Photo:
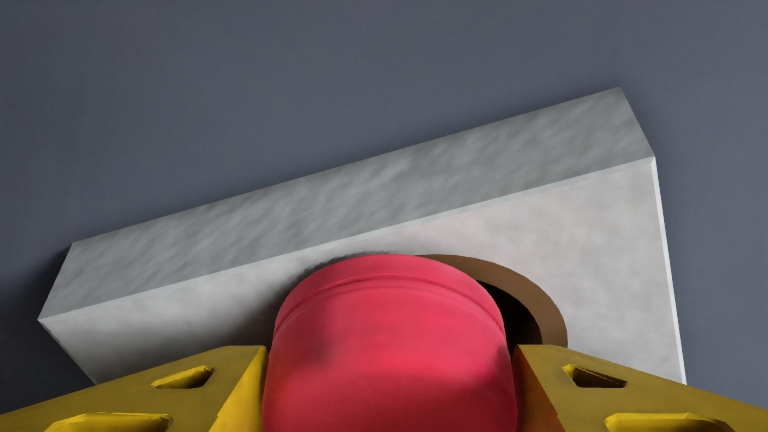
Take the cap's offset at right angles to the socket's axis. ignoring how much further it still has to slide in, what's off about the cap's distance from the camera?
it's too close
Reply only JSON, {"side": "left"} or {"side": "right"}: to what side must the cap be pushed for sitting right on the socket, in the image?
{"side": "right"}
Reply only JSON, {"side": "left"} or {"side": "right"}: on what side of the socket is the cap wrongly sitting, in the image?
{"side": "left"}
